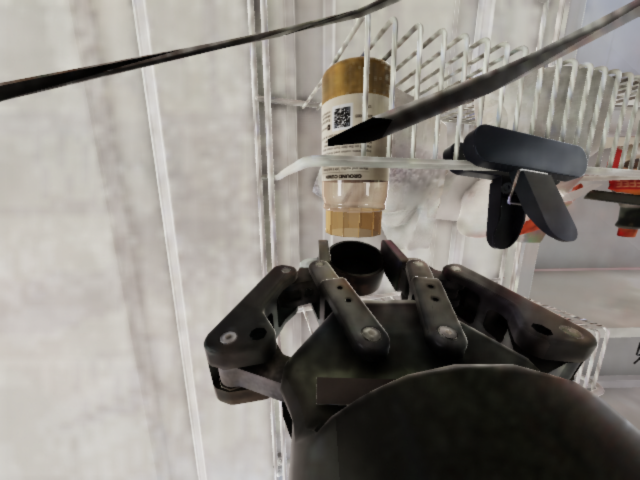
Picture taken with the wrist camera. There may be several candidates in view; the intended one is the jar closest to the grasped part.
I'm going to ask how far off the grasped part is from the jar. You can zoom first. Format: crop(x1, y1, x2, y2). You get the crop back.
crop(270, 180, 400, 310)
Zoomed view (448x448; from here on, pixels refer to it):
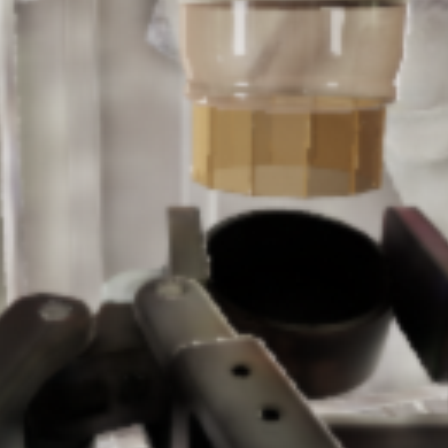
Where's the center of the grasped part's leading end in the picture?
(295, 263)
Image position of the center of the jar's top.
(286, 180)
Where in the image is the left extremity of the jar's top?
(193, 177)
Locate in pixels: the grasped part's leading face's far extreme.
(299, 209)
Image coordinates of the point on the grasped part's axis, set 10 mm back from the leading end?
(290, 299)
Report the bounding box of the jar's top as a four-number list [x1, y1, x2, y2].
[193, 165, 381, 198]
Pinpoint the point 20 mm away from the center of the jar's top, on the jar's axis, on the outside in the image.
(283, 273)
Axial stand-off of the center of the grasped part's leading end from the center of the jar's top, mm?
18.7 mm
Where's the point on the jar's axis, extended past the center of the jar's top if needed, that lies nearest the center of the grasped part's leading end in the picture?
(283, 267)
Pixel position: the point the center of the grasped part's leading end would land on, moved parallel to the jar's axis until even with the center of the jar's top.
(298, 177)
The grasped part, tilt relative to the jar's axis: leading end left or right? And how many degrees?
5° right
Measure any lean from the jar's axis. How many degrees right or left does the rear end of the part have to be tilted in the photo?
5° right.
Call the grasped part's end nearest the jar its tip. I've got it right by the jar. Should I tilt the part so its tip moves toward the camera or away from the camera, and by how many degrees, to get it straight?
Tip away from the camera, 20°
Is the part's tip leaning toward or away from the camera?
It's leaning toward the camera.
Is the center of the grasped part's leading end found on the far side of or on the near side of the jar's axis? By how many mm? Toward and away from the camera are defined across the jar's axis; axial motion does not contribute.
Can't tell exactly from this view: somewhere between 5.0 mm to the near side and 13.0 mm to the far side. A closer look or another angle would help.
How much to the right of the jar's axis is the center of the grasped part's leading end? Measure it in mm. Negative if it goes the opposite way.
2.4
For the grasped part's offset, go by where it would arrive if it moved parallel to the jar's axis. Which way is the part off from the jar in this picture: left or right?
right
